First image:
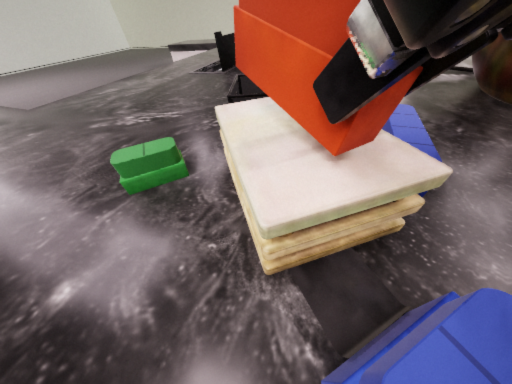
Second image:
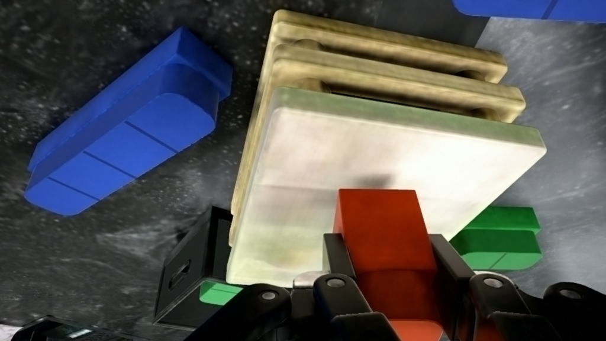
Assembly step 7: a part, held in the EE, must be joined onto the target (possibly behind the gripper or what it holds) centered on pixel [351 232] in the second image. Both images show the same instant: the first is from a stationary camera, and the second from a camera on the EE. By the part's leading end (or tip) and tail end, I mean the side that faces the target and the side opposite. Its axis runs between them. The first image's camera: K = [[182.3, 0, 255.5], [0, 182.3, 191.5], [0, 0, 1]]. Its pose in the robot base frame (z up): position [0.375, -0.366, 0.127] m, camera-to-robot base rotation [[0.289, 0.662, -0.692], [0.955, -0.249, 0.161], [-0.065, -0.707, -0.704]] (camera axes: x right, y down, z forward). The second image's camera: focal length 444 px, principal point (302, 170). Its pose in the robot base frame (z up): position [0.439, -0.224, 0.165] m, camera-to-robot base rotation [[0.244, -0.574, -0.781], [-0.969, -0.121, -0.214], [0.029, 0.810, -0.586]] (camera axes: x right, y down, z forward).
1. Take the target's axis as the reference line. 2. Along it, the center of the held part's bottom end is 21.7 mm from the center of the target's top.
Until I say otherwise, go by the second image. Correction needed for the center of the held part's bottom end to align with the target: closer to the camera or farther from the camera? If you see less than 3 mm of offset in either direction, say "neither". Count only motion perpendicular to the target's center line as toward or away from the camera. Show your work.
The second image: leading end at (357, 278), target at (351, 232)
The first image: leading end at (290, 96), target at (296, 127)
Let g be the gap along the axis, d the offset away from the second image's camera, and s the offset to the right in the second image
s ≈ 0.5 mm
In the second image it looks 22.9 mm out along the axis: 0.89 g + 0.46 d = 22.9
In the first image it looks -6.4 mm across the axis (right is positive): -0.77 d - 0.64 s = -6.4
Solving: g = 21.6 mm, d = 7.9 mm
Answer: closer
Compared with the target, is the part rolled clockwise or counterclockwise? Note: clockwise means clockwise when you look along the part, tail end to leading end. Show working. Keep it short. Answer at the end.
Across its leading end, its midline runs from (326, 278) to (388, 279)
Matched to the target, that would run from (327, 275) to (386, 282)
So it's rolled about 11° counterclockwise
Answer: counterclockwise
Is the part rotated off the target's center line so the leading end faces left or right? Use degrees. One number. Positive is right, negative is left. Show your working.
Leading end at (357, 278)
10 mm back along its center line: (359, 297)
If it were straight, that would be at (359, 298)
The difference has a component of 0.4 px right
At about 2.11 px/mm, that's 0.4 / 2.11 = 0.2 mm
Its tail end leans asin(0.2 / 10) = 1° that way, so its leading end points left
Answer: -1
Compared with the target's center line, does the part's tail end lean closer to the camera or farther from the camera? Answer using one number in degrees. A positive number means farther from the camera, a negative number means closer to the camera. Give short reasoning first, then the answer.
If it were straight, the part would be seen about 68° from end-on
It's seen about 57° from end-on
Its tail end leans 68 - 57 = 11° closer to the camera, so its leading end points farther from the camera
Answer: -11
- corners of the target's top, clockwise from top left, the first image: (213, 105), (310, 89), (458, 170), (260, 229)
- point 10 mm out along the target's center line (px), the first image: (298, 115)
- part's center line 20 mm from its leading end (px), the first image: (297, 64)
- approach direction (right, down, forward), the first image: [0.07, 0.71, 0.70]
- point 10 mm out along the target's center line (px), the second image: (353, 250)
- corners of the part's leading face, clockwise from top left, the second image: (338, 188), (415, 189), (369, 339), (317, 339)
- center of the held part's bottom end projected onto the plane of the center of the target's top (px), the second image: (353, 239)
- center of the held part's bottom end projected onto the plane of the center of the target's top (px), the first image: (289, 124)
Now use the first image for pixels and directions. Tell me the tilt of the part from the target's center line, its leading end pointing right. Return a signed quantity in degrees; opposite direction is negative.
-8
